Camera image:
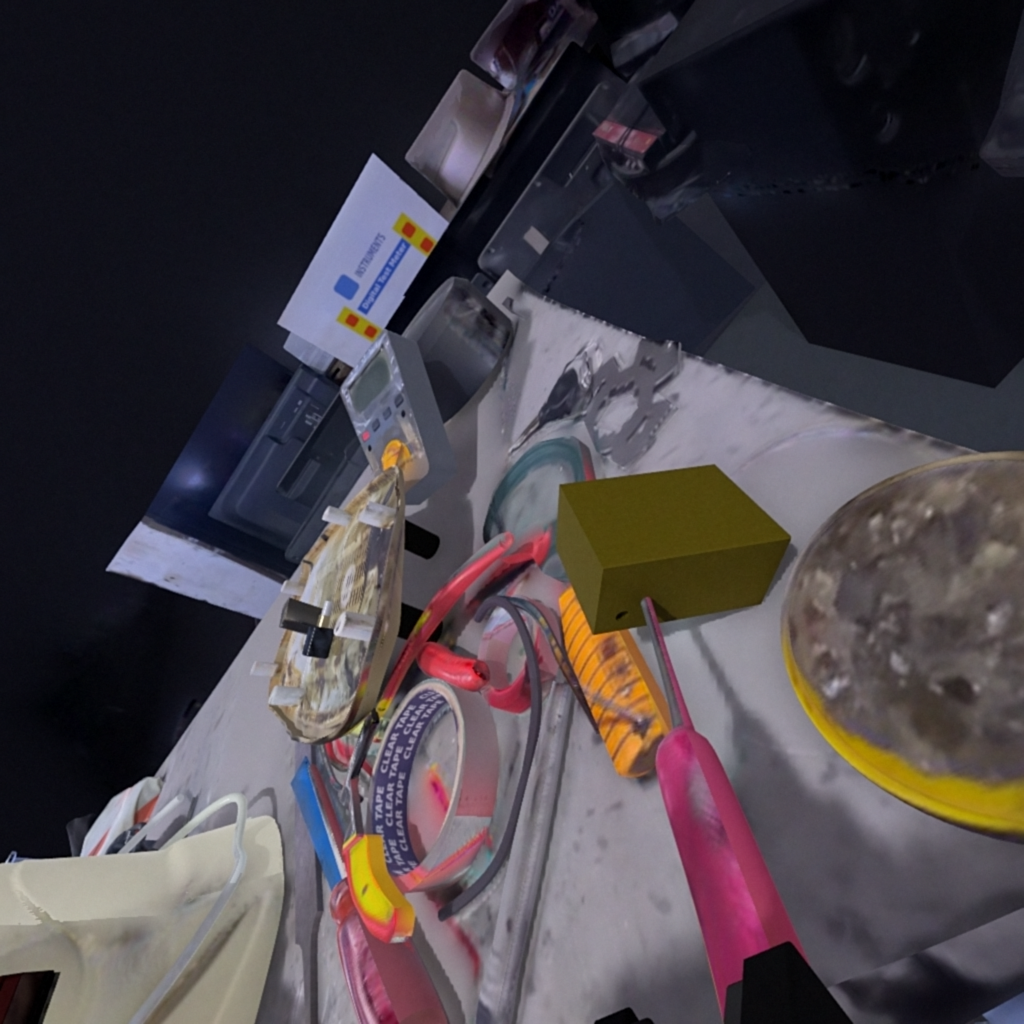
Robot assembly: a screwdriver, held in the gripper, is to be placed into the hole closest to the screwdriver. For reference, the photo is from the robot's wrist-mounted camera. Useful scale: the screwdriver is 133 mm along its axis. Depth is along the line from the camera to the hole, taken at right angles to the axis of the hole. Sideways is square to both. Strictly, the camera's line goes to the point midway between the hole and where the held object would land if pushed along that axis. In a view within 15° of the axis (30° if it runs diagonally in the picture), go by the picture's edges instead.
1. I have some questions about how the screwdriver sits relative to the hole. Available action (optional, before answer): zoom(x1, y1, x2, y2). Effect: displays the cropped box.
zoom(570, 530, 710, 670)
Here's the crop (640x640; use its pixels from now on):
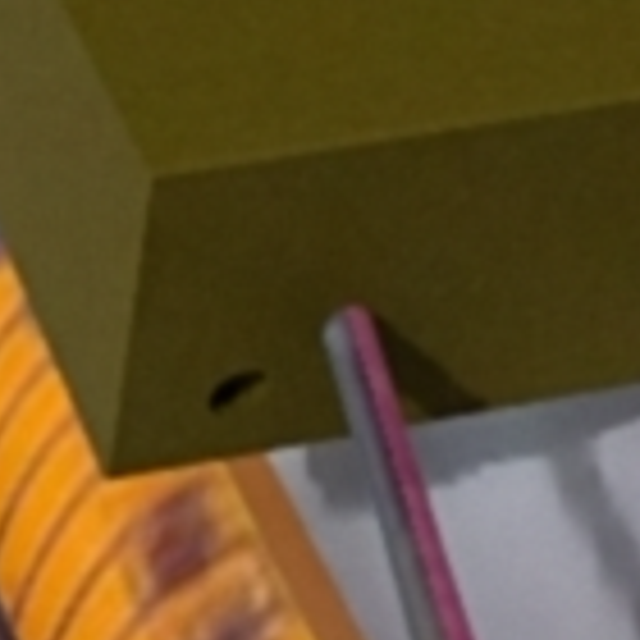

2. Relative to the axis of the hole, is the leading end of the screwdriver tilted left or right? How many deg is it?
Right, 7°

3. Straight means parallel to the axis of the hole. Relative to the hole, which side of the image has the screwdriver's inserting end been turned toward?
Right

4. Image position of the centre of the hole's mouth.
(239, 393)

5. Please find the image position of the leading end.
(347, 328)

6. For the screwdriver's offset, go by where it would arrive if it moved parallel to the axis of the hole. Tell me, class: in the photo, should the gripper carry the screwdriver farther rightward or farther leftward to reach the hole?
It should carry it farther leftward.

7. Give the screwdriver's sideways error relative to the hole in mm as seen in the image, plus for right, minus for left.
+9.6 mm

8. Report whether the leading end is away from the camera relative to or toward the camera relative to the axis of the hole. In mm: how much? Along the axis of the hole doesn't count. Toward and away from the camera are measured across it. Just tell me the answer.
Toward, 3.8 mm

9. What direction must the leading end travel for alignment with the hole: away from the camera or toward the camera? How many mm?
Away, 3.8 mm

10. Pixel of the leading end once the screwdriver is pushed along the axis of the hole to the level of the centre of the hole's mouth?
(337, 311)

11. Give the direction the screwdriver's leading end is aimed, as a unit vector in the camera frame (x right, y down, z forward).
[0.06, -0.40, 0.91]

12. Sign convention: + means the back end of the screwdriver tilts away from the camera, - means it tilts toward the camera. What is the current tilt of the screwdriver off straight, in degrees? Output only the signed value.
-19
